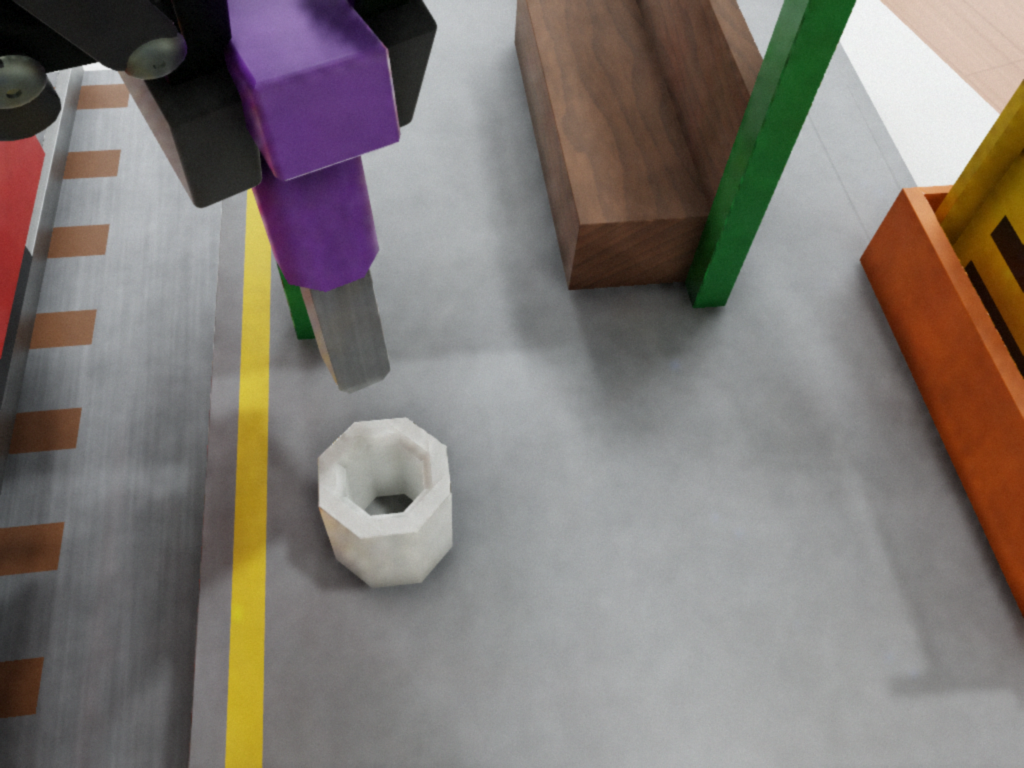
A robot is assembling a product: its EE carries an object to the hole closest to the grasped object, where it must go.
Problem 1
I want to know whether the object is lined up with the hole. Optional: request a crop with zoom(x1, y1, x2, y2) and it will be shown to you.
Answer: zoom(170, 160, 560, 550)
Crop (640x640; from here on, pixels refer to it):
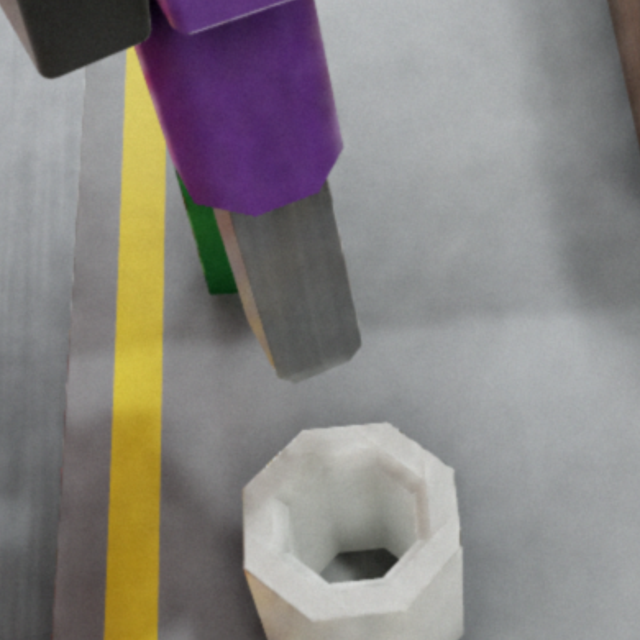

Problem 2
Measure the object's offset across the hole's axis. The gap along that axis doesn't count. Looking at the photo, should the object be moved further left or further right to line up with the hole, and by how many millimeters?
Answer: Further right, 1 mm

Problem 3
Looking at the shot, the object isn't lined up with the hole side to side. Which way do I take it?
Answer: Right

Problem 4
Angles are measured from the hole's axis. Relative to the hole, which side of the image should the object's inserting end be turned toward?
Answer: Left

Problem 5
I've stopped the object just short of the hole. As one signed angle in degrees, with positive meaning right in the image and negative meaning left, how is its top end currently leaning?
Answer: -3°

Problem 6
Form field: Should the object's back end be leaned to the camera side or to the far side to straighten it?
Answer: The back end should be leaned 6° to the camera side.

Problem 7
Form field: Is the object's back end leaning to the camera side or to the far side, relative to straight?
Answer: The back end leans 6° to the far side.

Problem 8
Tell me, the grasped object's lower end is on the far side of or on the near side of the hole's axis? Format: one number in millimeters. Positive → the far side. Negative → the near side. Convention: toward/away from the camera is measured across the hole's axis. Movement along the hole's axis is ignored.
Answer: 5

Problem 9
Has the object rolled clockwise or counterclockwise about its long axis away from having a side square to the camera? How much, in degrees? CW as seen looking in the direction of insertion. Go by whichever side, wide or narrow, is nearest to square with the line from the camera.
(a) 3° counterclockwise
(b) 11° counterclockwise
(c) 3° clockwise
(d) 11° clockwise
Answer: b

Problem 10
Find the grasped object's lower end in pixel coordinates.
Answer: (310, 351)

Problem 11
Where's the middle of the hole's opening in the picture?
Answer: (351, 517)

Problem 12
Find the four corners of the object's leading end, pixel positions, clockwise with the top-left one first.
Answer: (261, 340), (330, 312), (360, 363), (289, 393)

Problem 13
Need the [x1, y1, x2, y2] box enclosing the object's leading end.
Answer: [261, 312, 360, 393]

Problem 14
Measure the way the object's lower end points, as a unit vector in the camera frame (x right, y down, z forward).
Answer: [0.02, 0.61, 0.79]

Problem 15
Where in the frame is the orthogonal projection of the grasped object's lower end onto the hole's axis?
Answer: (330, 394)

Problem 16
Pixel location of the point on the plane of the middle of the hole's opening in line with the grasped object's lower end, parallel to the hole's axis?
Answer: (333, 478)
